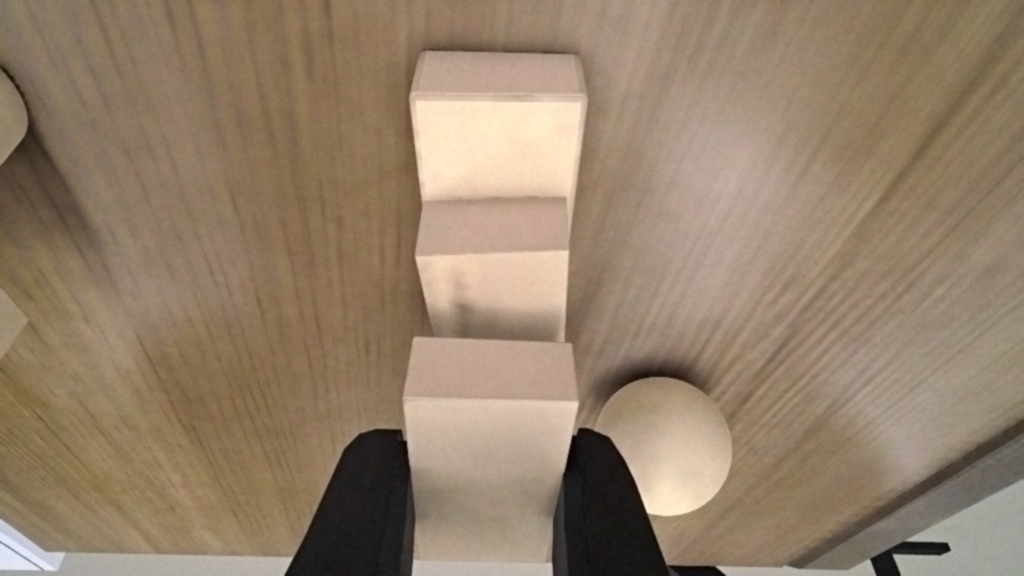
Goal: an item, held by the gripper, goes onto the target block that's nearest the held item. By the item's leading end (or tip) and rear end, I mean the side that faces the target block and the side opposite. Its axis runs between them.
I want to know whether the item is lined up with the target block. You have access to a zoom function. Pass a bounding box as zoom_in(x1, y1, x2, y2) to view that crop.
zoom_in(260, 116, 720, 576)
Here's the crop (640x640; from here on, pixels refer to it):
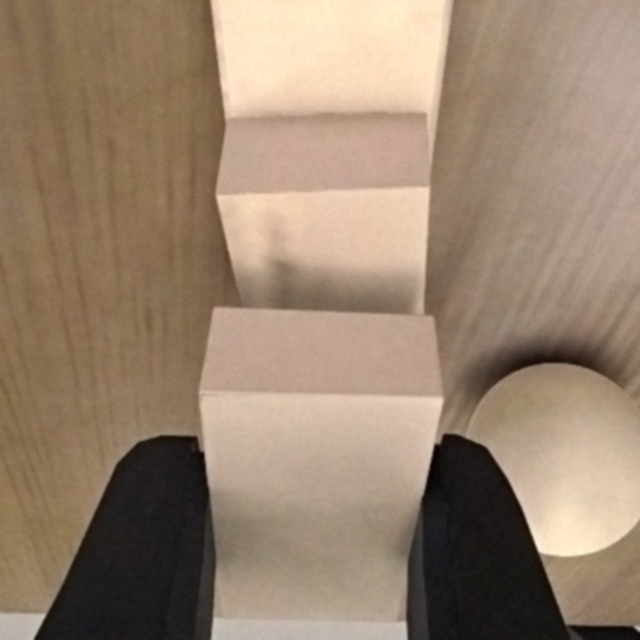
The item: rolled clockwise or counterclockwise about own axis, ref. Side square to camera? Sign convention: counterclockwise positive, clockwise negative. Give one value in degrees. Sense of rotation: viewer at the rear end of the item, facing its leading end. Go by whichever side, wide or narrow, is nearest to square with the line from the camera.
-1
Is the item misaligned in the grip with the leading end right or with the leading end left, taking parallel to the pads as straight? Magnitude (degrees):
0°
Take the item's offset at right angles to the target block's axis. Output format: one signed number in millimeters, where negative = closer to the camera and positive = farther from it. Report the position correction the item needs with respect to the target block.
-13
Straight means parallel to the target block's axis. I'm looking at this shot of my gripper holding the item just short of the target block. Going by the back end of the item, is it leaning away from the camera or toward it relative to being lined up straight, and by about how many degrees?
Toward the camera, 8°
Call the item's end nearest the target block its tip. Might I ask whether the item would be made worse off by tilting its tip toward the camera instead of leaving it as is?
No
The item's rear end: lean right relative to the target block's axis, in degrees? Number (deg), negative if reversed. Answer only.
0
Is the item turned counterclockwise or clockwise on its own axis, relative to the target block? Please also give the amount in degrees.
Clockwise, 6°
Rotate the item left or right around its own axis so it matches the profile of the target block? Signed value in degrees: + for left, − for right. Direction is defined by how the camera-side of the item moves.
+6
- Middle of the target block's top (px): [333, 323]
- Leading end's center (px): [317, 444]
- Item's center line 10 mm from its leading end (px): [316, 501]
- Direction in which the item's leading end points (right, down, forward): [-0.01, -0.66, 0.75]
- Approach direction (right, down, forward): [-0.02, -0.76, 0.64]
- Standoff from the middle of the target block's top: 14 mm
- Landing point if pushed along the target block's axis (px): [317, 368]
